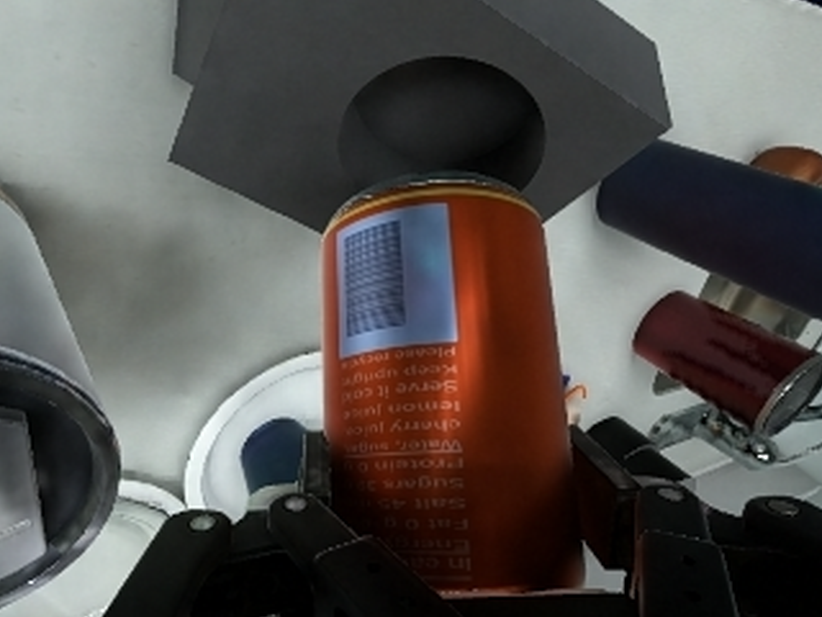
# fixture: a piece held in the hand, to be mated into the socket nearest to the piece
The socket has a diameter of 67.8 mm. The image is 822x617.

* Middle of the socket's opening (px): (437, 152)
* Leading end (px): (426, 214)
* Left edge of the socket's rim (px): (336, 146)
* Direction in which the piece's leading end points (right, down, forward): [-0.01, -0.97, 0.25]
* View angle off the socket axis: 40°
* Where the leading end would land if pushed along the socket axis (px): (433, 151)
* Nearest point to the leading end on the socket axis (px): (431, 215)
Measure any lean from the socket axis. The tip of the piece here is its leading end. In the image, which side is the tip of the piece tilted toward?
Left
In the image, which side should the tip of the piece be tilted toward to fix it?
Right
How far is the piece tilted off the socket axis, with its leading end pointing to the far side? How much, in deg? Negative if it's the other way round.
-17
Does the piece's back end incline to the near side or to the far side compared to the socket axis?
Far side
